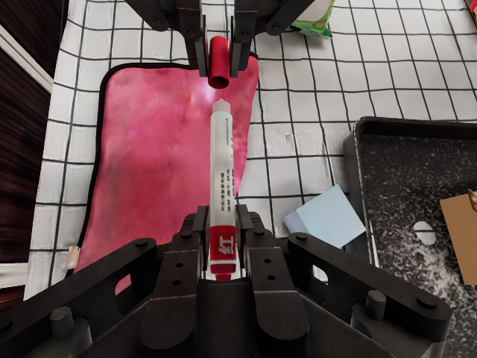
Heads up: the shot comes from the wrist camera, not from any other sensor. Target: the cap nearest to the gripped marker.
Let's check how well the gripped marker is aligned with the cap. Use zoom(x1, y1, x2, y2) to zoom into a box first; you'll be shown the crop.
zoom(150, 40, 270, 160)
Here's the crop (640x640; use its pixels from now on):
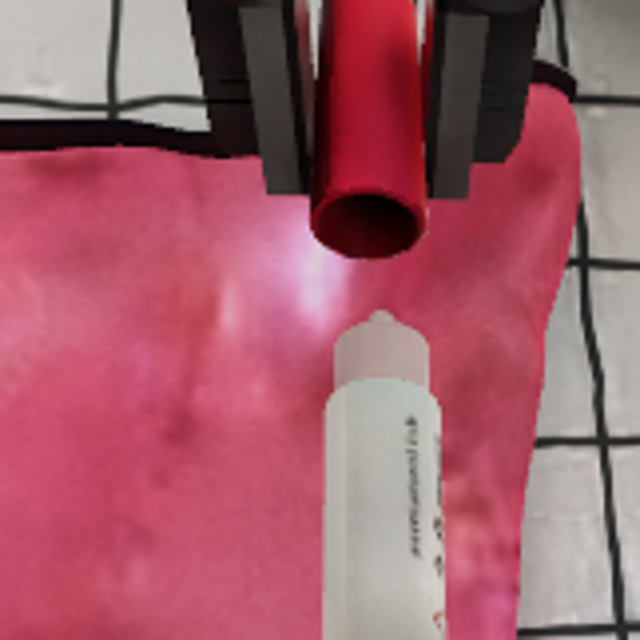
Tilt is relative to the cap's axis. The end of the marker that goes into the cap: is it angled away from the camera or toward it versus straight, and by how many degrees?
Away from the camera, 5°
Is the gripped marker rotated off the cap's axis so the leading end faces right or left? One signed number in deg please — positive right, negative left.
0
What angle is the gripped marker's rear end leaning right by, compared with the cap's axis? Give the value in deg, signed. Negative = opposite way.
0
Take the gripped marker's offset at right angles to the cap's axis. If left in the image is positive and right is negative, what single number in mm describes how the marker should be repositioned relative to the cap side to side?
+1.8 mm
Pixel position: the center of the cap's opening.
(368, 227)
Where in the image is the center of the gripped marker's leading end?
(381, 313)
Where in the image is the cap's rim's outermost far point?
(368, 257)
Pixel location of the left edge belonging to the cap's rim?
(317, 225)
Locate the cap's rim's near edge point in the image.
(367, 193)
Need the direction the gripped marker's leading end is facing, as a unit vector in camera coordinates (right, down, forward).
[-0.03, -0.94, 0.35]
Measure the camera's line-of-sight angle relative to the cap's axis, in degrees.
54°
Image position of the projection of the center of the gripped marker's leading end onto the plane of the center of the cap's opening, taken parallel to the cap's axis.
(381, 227)
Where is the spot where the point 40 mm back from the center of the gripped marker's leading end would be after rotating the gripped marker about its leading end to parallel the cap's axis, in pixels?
(382, 587)
